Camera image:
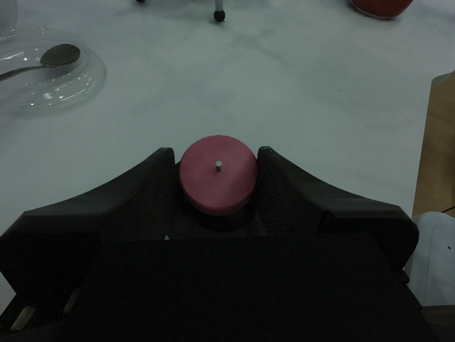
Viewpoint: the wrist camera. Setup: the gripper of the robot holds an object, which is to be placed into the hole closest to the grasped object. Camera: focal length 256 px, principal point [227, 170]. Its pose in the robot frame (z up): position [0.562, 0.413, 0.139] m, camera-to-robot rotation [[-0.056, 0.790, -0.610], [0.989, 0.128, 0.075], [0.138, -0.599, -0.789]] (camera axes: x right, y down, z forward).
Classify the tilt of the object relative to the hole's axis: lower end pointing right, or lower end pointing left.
Right

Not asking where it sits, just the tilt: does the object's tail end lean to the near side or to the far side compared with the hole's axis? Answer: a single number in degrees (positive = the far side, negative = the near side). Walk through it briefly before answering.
If it were straight, the object would be seen about 36° from end-on
It's seen about 20° from end-on
Its tail end leans 36 - 20 = 16° to the near side, so its lower end points to the far side
=> -16

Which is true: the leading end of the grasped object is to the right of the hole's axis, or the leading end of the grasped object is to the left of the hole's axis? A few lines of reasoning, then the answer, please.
Lower end at [219, 179], hole at [222, 198]
Gap along the axis ≈ 8.9 mm
Pushed straight in, it lands at [217, 189]
Its miss has a component of 6.8 px left
Scale that way ≈ 1.94 px/mm
Offset = 6.8 / 1.94 = 3.5 mm
=> Left

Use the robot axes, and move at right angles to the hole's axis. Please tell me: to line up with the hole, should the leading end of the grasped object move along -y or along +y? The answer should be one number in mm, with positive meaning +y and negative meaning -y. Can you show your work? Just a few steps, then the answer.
Move right ≈ 3.5 mm, along [0.10, 0.99, 0.00]
Move to the far side ≈ -4.4 mm, along [-0.99, 0.10, 0.00]
y: 3.5 × 0.99 + -4.4 × 0.1 = 3.0 mm
=> 3.0

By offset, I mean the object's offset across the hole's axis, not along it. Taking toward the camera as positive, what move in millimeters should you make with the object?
4.4 mm

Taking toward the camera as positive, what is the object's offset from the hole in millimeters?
-4.4 mm

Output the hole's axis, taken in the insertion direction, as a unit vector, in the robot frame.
[0.00, 0.00, -1.00]

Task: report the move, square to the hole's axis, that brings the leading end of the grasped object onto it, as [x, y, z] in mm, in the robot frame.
[4.7, 3.0, 0.0]

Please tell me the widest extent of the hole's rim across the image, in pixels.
73 px

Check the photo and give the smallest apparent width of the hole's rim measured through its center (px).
63 px

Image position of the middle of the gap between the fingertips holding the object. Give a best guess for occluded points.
[218, 161]

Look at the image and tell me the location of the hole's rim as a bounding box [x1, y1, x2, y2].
[185, 169, 257, 232]

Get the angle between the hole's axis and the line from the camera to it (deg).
32°

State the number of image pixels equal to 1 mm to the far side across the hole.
1.7

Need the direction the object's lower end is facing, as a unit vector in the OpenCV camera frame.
[-0.02, 0.38, 0.93]
